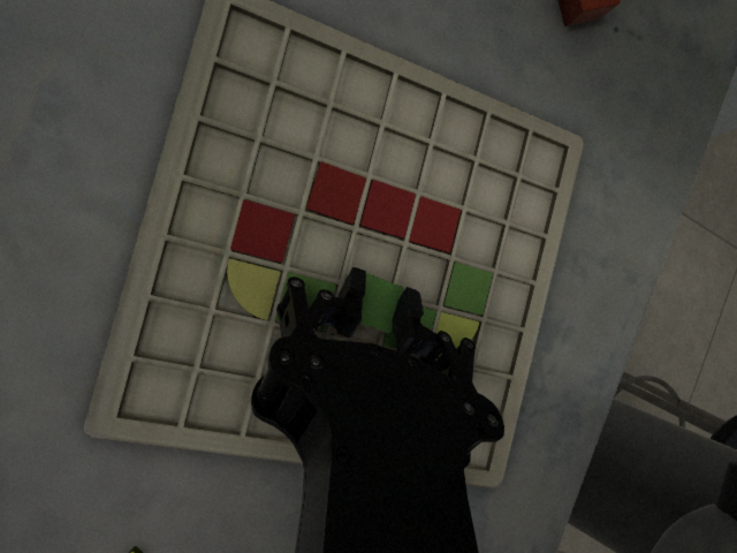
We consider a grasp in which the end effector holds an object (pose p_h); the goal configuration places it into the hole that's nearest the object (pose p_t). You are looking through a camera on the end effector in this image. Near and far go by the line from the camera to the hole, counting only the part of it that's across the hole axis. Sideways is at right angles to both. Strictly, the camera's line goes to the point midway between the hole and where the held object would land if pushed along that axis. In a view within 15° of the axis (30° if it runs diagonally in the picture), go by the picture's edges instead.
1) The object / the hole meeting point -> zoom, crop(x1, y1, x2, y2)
crop(290, 200, 440, 350)
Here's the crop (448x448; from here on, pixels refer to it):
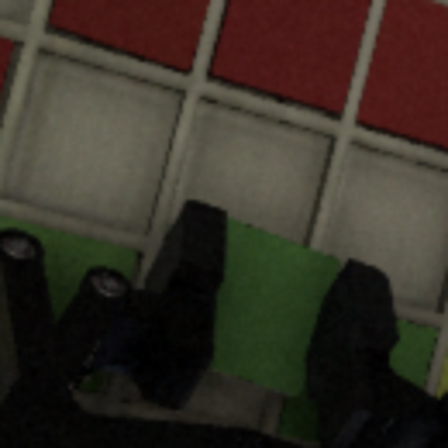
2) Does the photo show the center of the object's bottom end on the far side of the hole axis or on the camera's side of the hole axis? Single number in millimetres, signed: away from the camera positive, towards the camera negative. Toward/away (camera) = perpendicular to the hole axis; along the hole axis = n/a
1.9
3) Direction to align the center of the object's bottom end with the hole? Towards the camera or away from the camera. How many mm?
1.9 mm towards
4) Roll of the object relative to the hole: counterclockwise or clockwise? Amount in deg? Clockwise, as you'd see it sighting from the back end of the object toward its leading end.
5° clockwise
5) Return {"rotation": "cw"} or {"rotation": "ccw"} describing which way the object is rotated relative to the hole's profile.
{"rotation": "cw"}
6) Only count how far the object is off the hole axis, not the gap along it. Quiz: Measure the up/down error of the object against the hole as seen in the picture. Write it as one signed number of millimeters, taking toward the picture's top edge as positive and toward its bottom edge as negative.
+9.7 mm
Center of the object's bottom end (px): (249, 305)
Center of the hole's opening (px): (210, 346)
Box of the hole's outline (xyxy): [120, 255, 298, 434]
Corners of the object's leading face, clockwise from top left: (205, 212), (334, 261), (293, 397), (159, 351)
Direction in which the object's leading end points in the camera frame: [-0.28, 0.09, 0.96]
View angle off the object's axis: 17°
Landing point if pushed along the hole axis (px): (244, 303)
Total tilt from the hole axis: 7°
